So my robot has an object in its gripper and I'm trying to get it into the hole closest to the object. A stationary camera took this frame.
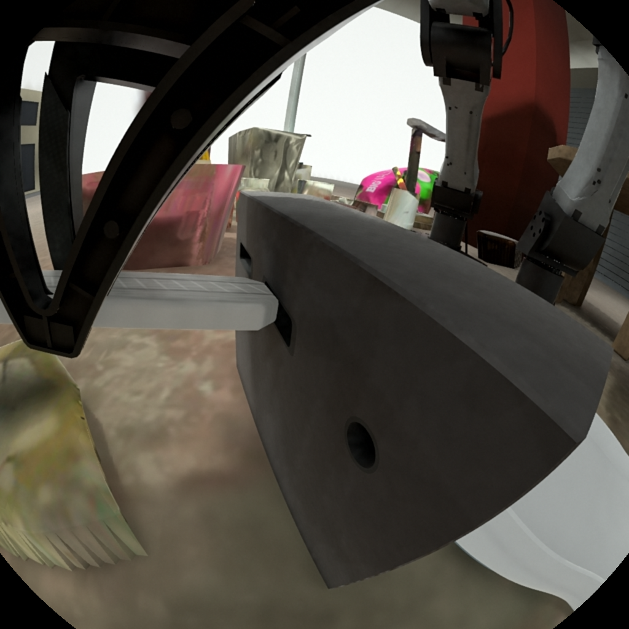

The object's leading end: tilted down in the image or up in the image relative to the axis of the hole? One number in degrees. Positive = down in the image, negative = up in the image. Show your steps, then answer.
Leading end at [270, 301]
30 mm back along its center line: [147, 296]
If it were straight, that would be at [148, 312]
The difference has a component of 15.5 px up in the image
At about 4.41 px/mm, that's 15.5 / 4.41 = 3.5 mm
Its back end leans asin(3.5 / 30) = 7° that way, so its leading end points down in the image
Answer: +7
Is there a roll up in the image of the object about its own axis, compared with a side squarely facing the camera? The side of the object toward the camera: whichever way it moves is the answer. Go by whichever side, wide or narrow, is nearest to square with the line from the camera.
No
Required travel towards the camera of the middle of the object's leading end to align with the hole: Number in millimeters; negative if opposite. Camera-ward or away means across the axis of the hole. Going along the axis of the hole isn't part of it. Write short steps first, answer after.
Leading end at [270, 301], hole at [275, 310]
Gap along the axis ≈ 0.6 mm
Pushed straight in, it lands at [272, 301]
Its miss has a component of 2.3 px farther from the camera
Scale that way ≈ 1.15 px/mm
Offset = 2.3 / 1.15 = 2.0 mm
Answer: +2.0
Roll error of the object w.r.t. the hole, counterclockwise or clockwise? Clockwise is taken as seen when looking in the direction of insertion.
Counterclockwise
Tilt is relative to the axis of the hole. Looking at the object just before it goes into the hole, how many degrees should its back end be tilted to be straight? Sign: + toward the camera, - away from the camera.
-2°
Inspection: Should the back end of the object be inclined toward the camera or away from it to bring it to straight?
The back end should be inclined 2° away from the camera.
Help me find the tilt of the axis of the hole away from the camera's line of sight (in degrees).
73 degrees
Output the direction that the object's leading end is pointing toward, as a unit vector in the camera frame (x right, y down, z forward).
[0.89, 0.03, 0.46]
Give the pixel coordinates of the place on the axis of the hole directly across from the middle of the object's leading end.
[273, 311]
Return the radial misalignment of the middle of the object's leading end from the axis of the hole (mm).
3.1 mm
